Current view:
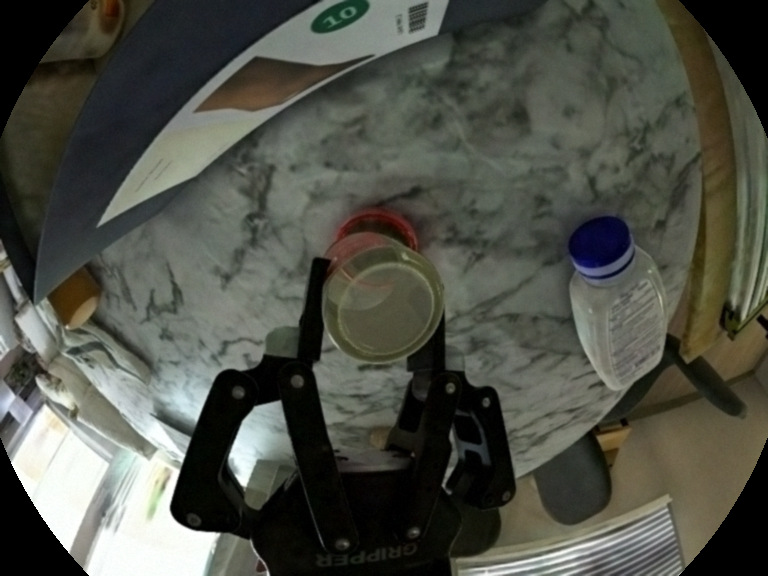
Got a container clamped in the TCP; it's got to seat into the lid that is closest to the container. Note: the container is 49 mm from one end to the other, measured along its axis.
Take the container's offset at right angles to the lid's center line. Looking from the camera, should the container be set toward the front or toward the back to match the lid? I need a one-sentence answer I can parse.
It should be set toward the front.
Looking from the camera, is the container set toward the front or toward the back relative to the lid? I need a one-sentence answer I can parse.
It is set toward the back.
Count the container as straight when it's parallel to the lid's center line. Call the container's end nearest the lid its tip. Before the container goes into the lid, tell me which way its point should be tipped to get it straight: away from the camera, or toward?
Toward
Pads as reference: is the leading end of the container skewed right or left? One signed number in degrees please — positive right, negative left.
0
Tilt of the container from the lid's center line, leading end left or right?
Left
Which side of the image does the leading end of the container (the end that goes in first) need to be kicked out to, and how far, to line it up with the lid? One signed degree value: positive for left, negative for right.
-16°
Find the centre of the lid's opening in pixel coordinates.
(374, 253)
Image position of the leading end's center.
(360, 272)
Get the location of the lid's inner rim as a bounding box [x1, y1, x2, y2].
[337, 217, 413, 286]
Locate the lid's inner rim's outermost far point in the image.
(364, 284)
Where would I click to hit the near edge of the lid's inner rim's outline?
(386, 219)
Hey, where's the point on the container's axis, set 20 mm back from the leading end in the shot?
(369, 285)
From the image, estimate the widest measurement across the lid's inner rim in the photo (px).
76
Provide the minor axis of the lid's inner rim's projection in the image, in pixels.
67
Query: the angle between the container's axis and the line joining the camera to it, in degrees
20
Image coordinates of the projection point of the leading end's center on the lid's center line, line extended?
(371, 266)
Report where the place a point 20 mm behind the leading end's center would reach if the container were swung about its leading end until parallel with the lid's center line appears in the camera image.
(352, 295)
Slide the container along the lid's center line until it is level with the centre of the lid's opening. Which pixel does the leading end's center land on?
(364, 260)
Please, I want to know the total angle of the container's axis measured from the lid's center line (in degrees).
24
